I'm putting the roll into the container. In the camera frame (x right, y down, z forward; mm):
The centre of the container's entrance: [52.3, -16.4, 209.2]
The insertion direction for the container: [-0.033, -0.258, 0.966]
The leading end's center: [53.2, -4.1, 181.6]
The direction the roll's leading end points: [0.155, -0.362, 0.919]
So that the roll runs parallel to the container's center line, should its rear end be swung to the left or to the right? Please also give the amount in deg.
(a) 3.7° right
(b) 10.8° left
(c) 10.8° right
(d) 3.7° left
c

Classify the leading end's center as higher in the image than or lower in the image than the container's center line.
lower

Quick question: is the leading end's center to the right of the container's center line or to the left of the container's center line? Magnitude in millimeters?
0 mm

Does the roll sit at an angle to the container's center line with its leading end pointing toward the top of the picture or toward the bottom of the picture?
up
